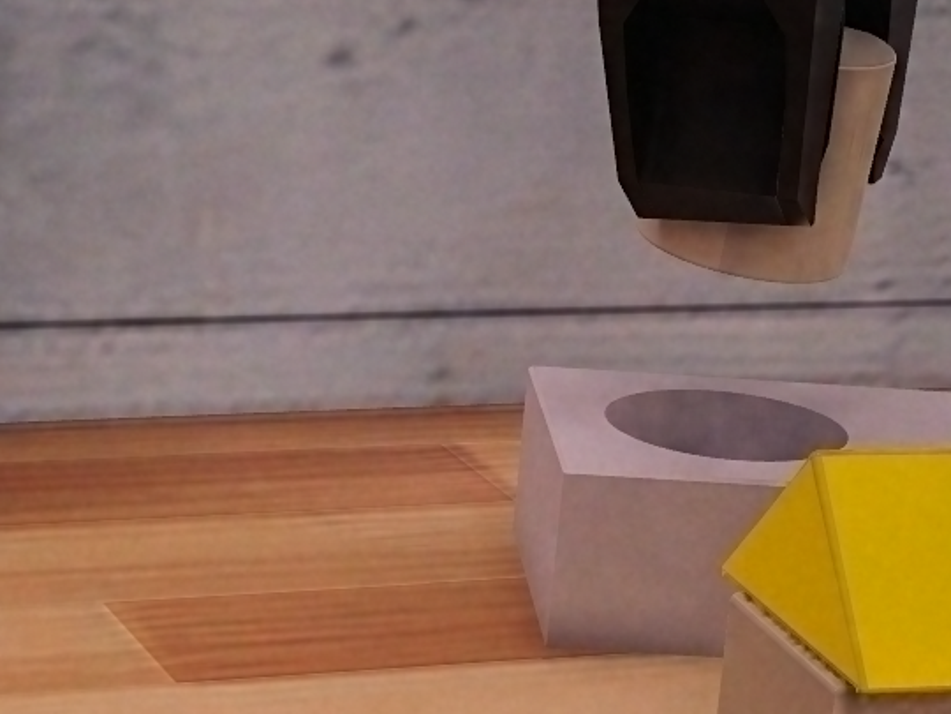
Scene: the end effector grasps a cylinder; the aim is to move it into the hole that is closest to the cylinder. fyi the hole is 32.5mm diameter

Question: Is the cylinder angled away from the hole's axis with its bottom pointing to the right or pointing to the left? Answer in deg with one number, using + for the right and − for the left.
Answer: -6

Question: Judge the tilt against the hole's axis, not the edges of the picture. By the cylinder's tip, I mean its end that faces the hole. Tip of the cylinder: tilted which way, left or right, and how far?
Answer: 6° to the left

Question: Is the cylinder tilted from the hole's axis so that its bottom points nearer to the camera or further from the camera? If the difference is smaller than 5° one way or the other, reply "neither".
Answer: neither
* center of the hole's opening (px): (726, 424)
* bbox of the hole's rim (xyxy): [605, 389, 848, 461]
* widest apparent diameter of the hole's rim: 245 px
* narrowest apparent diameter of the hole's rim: 67 px
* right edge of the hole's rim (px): (848, 438)
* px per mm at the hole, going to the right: 7.5
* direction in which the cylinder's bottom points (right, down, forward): [-0.18, 0.92, 0.35]
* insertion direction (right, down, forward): [-0.09, 0.95, 0.29]
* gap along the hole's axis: 24.1 mm
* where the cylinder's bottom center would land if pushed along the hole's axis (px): (721, 422)
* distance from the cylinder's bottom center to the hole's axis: 1.1 mm
